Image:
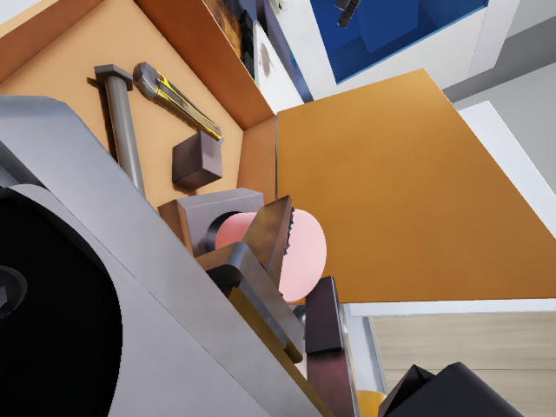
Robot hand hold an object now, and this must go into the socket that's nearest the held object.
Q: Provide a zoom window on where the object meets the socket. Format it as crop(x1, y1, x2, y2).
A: crop(190, 170, 330, 310)
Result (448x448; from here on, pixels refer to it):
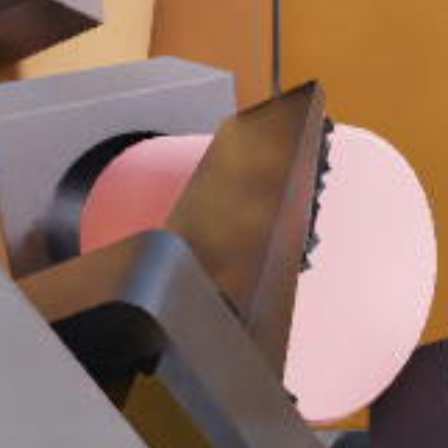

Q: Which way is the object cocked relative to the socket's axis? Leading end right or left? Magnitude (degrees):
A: left, 4.4°

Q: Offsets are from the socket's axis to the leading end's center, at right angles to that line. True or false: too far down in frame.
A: False

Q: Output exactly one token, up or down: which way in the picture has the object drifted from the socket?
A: up
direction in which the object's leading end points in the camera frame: [-0.59, 0.01, 0.81]
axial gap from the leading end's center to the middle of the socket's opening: 16 mm

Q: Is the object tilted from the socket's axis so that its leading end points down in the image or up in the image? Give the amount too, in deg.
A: down, 10.6°

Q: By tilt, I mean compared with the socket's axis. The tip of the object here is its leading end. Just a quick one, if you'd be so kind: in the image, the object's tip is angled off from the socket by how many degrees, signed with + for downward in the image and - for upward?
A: +10.6°
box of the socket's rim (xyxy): [44, 131, 218, 304]
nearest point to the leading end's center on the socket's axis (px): [158, 237]
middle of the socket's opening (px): [137, 219]
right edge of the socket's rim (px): [218, 202]
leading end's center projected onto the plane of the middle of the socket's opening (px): [148, 210]
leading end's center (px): [170, 228]
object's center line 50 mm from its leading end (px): [273, 256]
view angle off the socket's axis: 27.9°
